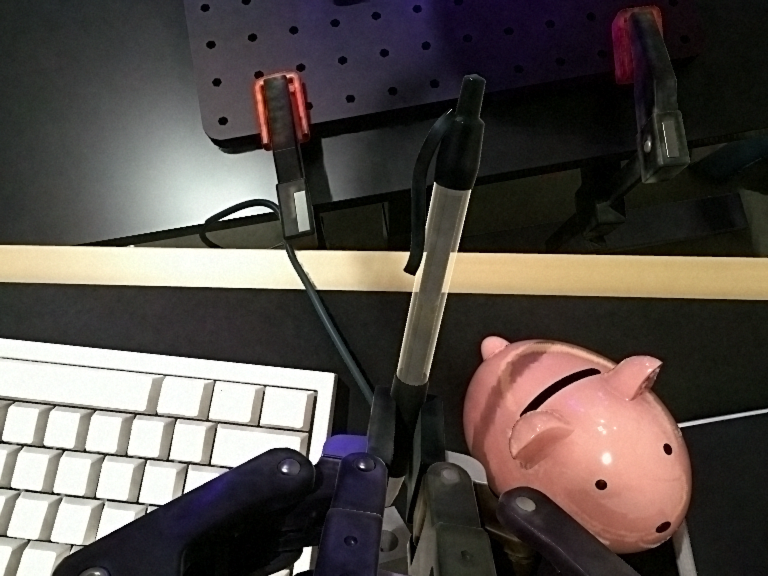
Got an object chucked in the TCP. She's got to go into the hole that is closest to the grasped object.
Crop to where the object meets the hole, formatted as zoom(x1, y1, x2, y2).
zoom(280, 346, 510, 576)
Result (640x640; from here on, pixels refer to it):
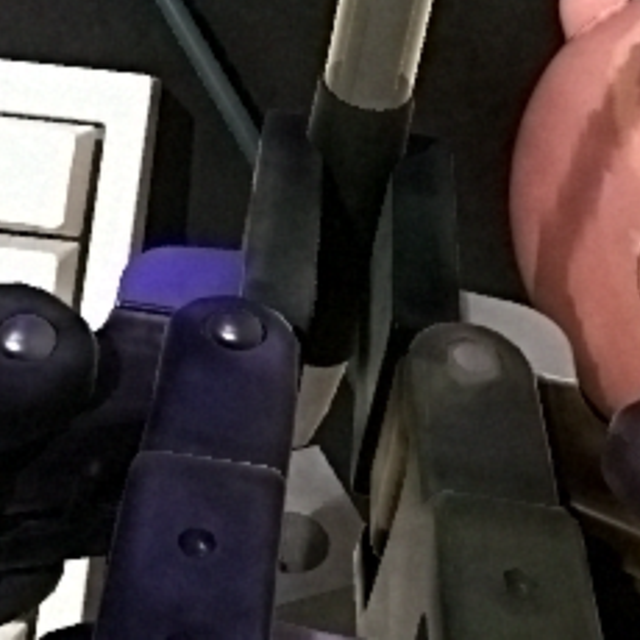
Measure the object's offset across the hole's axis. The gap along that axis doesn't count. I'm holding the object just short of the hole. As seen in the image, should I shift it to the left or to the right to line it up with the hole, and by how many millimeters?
To the right, 1.0 mm
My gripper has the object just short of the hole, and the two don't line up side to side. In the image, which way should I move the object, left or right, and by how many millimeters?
Right, 1.0 mm
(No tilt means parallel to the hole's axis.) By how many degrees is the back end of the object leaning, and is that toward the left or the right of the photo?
4°, toward the right.
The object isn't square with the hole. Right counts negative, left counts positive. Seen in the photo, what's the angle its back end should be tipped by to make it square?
4°
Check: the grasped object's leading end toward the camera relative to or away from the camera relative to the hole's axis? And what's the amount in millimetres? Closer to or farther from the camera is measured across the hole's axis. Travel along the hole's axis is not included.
toward, 8.4 mm
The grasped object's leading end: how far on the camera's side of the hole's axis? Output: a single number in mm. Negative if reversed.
8.4
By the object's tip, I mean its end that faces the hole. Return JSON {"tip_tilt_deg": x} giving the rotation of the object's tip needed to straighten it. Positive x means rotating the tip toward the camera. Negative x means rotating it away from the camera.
{"tip_tilt_deg": 6}
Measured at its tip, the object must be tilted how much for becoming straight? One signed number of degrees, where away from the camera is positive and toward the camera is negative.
-6°
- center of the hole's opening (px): (289, 541)
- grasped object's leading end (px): (295, 435)
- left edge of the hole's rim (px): (249, 536)
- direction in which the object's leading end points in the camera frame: [-0.15, 0.88, 0.46]
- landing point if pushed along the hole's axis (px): (276, 589)
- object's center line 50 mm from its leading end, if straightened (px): (336, 89)
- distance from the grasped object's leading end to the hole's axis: 8.5 mm
